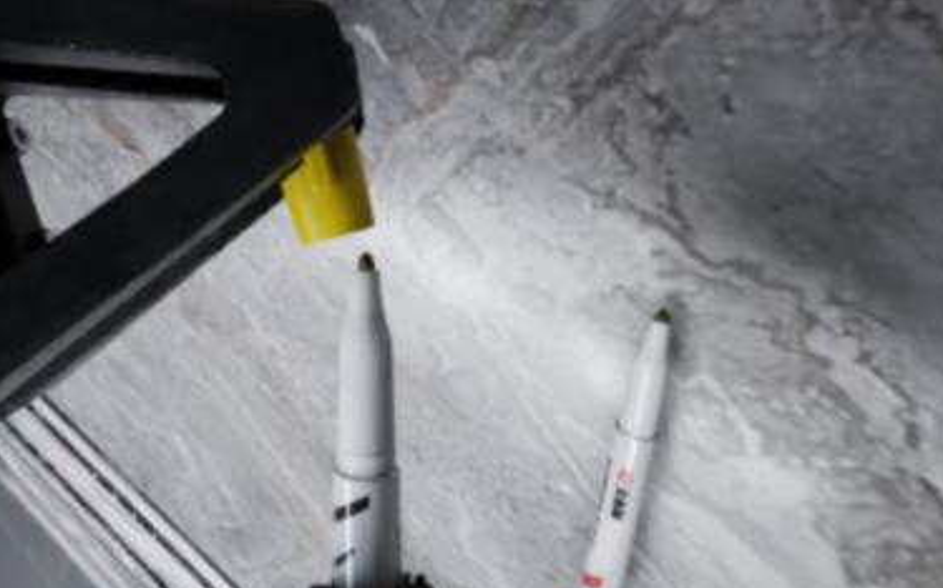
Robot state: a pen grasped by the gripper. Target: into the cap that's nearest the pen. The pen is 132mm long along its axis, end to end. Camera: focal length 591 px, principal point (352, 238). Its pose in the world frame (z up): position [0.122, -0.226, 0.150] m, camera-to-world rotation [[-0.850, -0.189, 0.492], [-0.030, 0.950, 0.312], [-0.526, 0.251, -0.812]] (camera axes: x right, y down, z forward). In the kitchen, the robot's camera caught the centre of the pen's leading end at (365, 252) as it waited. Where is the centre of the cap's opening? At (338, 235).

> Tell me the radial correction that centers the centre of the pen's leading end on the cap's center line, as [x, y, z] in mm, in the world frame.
[-0.5, -0.7, 6.7]
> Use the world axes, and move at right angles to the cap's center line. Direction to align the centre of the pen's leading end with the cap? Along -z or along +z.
+z
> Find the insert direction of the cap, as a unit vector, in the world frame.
[0.38, -0.92, -0.07]
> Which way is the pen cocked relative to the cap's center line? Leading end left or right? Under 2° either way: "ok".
Right
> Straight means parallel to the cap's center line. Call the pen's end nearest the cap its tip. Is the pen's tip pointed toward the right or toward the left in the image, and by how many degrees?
Toward the right, 15°
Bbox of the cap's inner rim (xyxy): [305, 227, 371, 244]
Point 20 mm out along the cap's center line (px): (375, 370)
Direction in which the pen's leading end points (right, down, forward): [0.00, -1.00, 0.03]
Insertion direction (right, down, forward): [-0.26, -0.96, -0.04]
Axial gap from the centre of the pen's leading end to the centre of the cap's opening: 3.7 mm
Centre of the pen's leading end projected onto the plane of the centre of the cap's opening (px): (359, 228)
